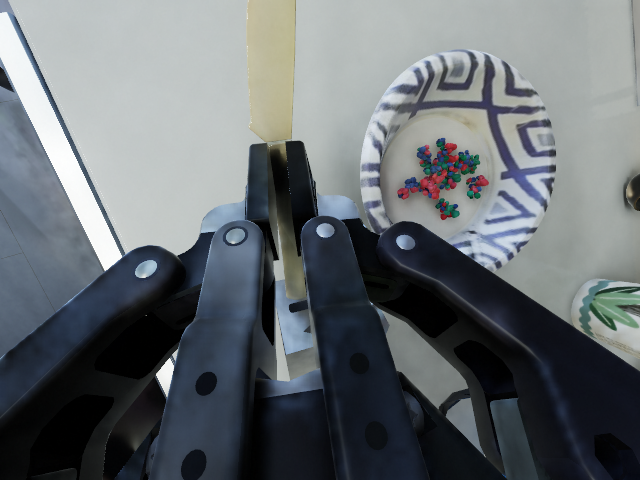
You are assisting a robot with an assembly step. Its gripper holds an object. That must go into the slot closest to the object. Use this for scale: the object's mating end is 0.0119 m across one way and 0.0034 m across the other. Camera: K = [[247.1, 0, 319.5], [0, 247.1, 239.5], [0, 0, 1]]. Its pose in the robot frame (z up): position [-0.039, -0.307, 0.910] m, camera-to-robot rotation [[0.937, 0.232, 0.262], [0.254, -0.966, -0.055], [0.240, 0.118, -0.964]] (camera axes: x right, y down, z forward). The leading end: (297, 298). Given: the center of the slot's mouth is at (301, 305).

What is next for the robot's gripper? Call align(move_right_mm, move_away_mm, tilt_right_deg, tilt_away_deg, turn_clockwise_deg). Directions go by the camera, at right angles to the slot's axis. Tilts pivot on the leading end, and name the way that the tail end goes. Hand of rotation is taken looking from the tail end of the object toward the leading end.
align(2.0, -2.7, 1, -9, -11)
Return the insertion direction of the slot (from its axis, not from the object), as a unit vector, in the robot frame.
[0.33, -0.76, -0.57]
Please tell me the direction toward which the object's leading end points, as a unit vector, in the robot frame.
[0.35, -0.83, -0.42]
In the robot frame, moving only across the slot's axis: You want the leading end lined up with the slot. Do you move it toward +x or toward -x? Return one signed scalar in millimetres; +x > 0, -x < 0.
+2
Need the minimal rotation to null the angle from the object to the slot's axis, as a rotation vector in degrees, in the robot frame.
[9, 3, 1]
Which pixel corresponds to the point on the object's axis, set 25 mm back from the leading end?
(294, 263)
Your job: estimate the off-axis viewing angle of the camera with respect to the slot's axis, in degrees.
32.9
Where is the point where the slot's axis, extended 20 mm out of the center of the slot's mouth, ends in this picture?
(300, 283)
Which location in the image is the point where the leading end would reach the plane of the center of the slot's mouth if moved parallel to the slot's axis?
(298, 301)
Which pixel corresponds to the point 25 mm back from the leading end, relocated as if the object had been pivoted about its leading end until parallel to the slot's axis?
(295, 268)
